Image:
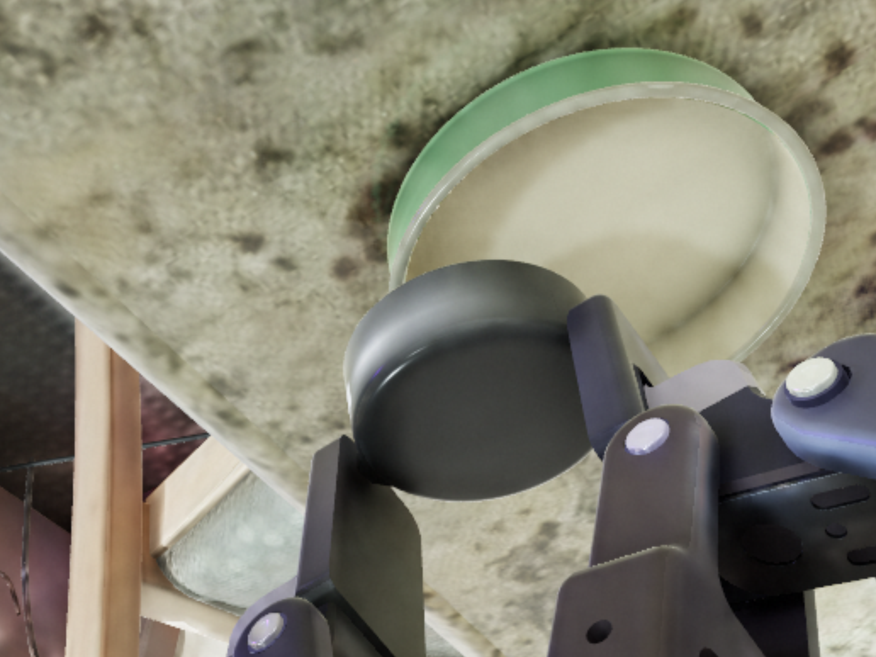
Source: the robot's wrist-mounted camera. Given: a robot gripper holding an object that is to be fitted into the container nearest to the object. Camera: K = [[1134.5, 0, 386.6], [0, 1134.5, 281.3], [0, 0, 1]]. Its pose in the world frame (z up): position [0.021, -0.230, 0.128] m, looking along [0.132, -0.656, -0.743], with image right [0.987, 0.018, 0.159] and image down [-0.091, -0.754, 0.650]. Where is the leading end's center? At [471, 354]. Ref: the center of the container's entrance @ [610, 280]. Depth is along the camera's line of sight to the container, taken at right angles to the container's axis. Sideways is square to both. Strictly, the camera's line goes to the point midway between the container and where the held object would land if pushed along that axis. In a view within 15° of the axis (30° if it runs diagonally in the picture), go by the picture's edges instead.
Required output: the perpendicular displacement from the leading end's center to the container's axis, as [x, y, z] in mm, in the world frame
[26.2, 1.3, 0.0]
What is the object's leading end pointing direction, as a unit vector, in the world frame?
[0.03, 0.02, -1.00]
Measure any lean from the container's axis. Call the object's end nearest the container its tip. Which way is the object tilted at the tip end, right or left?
Right
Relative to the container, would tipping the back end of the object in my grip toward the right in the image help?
Yes
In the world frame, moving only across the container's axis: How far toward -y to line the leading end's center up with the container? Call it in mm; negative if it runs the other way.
-1.3
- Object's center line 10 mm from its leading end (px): [483, 402]
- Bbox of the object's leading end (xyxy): [343, 257, 597, 438]
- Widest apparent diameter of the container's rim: 431 px
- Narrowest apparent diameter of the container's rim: 299 px
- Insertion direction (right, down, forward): [-0.16, -0.65, 0.74]
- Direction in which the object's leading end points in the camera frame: [-0.13, -0.67, 0.73]
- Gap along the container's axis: 12.5 mm
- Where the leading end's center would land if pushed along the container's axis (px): [455, 301]
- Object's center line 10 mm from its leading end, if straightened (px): [485, 401]
